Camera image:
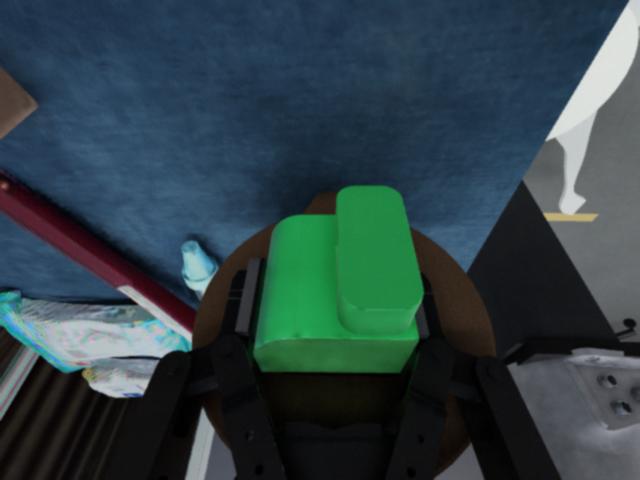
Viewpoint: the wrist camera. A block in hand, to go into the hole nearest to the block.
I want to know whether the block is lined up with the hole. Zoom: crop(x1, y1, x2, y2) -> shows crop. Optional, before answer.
crop(200, 190, 460, 450)
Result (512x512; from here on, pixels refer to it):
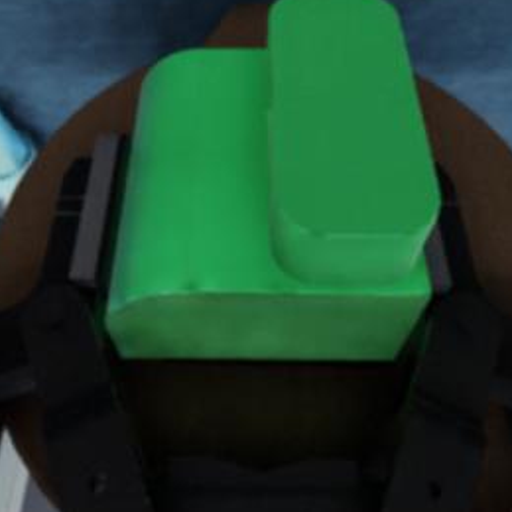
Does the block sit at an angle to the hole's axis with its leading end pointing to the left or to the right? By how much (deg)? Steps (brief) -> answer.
Leading end at (256, 235)
50 mm back along its center line: (258, 113)
If it were straight, that would be at (257, 116)
The difference has a component of 1.0 px to the right
At about 5.15 px/mm, that's 1.0 / 5.15 = 0.2 mm
Its rear end leans asin(0.2 / 50) = 0° that way
Answer: 0°
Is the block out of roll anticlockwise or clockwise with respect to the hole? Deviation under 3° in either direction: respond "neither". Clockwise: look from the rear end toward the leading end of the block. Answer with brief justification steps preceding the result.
Across its leading end, its midline runs from (137, 234) to (375, 236)
Matched to the hole, that would run from (137, 232) to (376, 237)
So it's rolled about 1° anticlockwise
Answer: neither
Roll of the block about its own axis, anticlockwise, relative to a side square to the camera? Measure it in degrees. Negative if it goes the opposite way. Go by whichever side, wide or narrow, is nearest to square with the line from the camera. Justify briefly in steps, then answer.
Across its leading end, its midline runs from (137, 234) to (375, 236)
Square to the camera, that would run from (137, 231) to (376, 238)
So it's rolled about 1° anticlockwise
Answer: 1
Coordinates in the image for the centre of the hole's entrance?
(276, 239)
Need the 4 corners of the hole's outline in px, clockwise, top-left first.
(169, 140), (382, 143), (417, 369), (142, 362)
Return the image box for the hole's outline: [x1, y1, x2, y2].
[142, 140, 417, 369]
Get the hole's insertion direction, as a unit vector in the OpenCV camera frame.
[0.02, 0.64, 0.77]
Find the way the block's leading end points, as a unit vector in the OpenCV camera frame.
[0.02, 0.65, 0.76]
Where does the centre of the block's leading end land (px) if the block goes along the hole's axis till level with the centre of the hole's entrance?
(255, 239)
